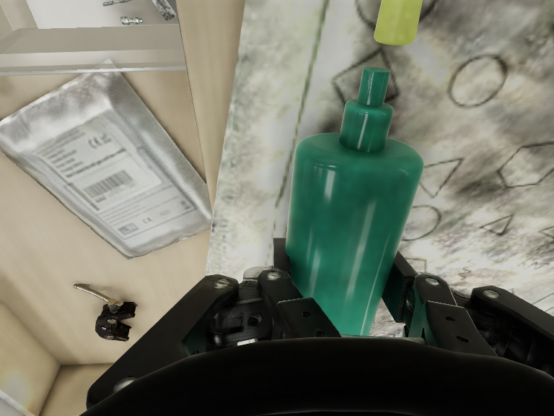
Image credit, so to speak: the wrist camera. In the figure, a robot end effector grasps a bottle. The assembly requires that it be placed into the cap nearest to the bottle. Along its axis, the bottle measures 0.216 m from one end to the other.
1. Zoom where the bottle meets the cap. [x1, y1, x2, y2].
[320, 0, 470, 150]
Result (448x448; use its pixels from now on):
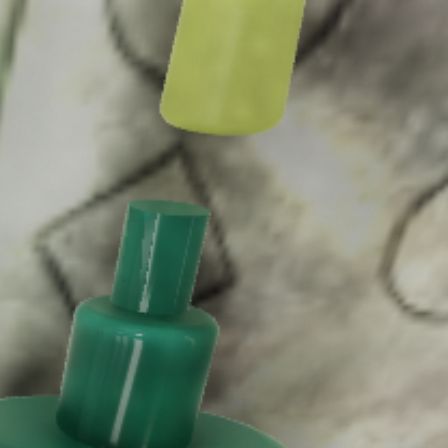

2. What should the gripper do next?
Swing the bottle's tail end 8.7° away from the camera, pivoting on its leading end. Move the bottle 3 mm right. Then guide it straight in.
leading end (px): (169, 207)
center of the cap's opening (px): (218, 120)
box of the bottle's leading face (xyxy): [128, 199, 210, 215]
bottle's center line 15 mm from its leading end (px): (140, 346)
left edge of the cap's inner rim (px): (168, 116)
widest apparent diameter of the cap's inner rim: 101 px
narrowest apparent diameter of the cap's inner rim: 26 px
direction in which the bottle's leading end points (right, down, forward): [0.06, -0.84, -0.54]
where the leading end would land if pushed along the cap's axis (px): (185, 117)
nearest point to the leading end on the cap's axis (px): (200, 210)
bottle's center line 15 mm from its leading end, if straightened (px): (144, 340)
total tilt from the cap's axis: 8.8°
